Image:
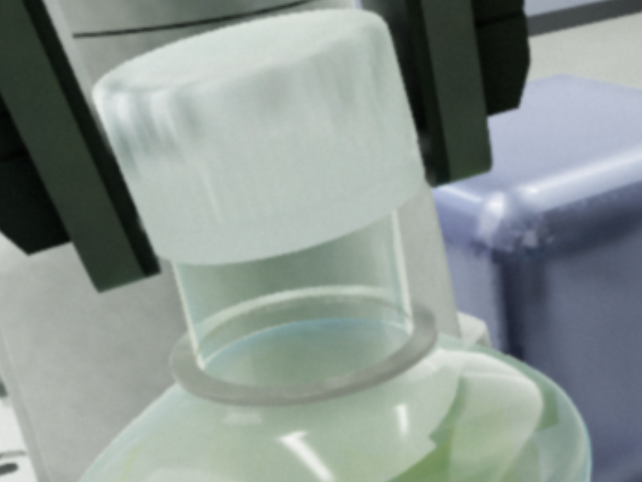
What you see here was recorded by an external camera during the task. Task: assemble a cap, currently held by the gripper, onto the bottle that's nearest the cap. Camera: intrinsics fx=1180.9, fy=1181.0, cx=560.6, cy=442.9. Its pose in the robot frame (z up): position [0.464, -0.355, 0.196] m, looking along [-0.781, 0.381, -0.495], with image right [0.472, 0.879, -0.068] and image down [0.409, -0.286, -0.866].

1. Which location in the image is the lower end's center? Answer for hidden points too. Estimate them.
(288,204)

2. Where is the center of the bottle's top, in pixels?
(305,335)

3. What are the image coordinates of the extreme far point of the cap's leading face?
(280,165)

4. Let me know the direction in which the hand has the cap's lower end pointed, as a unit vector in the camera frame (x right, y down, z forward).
[0.18, 0.83, 0.52]

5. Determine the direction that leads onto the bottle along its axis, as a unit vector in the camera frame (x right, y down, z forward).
[0.07, 0.87, 0.50]

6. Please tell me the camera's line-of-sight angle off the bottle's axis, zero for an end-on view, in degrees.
67

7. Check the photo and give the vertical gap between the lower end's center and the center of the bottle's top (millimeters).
16

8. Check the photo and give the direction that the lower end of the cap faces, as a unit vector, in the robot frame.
[0.02, 0.12, -0.99]

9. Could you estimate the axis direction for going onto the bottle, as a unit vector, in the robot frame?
[0.00, 0.00, -1.00]

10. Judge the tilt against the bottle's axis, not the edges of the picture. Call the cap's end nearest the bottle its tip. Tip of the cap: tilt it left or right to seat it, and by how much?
Left by 7°

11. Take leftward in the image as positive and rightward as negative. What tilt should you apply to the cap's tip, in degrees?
7°

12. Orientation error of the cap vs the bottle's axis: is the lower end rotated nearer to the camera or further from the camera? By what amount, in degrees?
1° further

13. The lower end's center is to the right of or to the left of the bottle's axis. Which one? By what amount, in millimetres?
1 mm right
